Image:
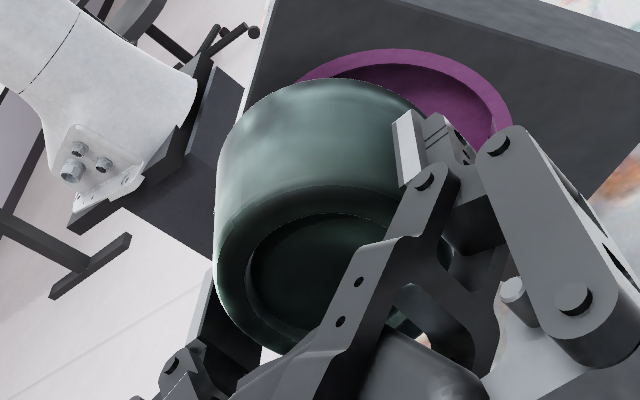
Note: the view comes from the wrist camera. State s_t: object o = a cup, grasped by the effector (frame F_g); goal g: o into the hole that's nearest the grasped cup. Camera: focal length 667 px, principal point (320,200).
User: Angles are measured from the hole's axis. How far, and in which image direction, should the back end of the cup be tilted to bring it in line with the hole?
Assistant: 2° to the left
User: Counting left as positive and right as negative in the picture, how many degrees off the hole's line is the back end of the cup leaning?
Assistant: -2°
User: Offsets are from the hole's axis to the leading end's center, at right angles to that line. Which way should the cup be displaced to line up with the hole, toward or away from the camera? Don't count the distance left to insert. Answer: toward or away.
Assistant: away
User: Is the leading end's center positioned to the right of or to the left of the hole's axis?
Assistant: left
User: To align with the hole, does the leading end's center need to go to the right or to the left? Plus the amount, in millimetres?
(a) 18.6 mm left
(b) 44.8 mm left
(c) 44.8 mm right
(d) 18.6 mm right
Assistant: d
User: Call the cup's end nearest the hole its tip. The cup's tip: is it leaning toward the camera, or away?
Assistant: away
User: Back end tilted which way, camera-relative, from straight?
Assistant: Toward the camera.
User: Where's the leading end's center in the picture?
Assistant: (333,187)
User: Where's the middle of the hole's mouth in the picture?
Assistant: (387,153)
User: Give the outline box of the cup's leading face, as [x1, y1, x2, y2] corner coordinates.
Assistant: [216, 78, 451, 276]
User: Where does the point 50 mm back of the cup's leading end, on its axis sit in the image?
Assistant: (332,286)
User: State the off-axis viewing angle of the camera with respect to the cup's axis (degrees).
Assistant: 32°
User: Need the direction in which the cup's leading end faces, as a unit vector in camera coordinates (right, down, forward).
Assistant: [0.02, -0.55, 0.84]
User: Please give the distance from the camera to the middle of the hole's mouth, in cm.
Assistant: 24.7 cm
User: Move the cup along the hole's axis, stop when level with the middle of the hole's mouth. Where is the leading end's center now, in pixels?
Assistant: (335,133)
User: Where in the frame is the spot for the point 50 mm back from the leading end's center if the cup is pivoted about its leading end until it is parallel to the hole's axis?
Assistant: (329,315)
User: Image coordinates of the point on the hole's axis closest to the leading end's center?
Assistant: (389,206)
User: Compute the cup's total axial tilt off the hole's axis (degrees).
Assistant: 14°
